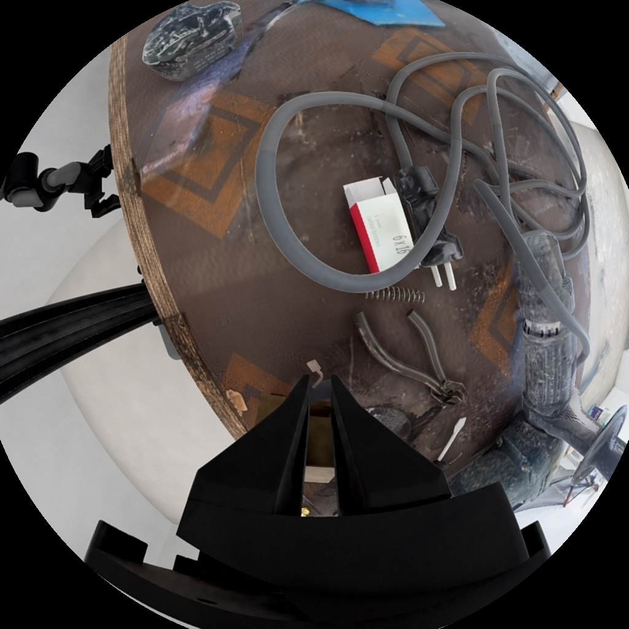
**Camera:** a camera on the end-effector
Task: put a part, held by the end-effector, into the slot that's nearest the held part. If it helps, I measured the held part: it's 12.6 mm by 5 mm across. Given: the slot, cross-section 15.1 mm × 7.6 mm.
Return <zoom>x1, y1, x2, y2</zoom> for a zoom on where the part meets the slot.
<zoom>270, 330, 370, 430</zoom>
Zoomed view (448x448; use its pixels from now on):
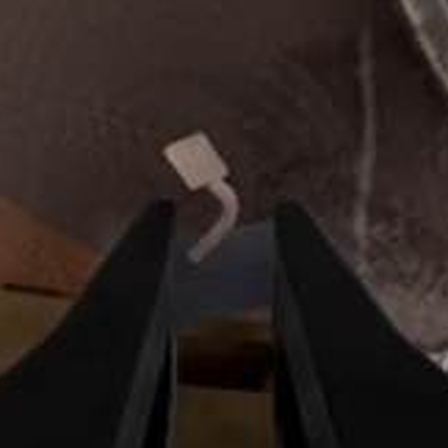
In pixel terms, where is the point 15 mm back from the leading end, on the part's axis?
(220, 223)
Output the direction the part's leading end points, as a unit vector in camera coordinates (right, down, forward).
[0.04, 0.78, 0.63]
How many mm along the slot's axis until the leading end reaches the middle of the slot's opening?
15 mm
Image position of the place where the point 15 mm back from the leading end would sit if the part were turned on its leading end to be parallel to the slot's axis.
(246, 217)
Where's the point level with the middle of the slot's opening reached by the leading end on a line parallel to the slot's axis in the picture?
(205, 363)
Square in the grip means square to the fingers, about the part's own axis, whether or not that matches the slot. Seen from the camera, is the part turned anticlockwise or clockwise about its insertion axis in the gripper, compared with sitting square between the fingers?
Anticlockwise
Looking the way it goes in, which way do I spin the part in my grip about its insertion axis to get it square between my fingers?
Clockwise
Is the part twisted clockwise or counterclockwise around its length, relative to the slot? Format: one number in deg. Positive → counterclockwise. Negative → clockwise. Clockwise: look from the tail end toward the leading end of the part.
14
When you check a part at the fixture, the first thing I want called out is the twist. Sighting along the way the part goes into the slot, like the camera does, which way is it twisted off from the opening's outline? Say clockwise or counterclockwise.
counterclockwise
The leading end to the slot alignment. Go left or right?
Right
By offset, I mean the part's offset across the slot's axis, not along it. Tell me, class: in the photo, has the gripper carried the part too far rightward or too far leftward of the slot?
It has carried it too far leftward.
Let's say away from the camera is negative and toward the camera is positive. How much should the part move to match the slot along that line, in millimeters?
-1 mm
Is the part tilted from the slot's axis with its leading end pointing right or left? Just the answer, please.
Right
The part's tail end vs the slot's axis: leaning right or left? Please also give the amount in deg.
9° left
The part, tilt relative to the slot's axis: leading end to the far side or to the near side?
Far side
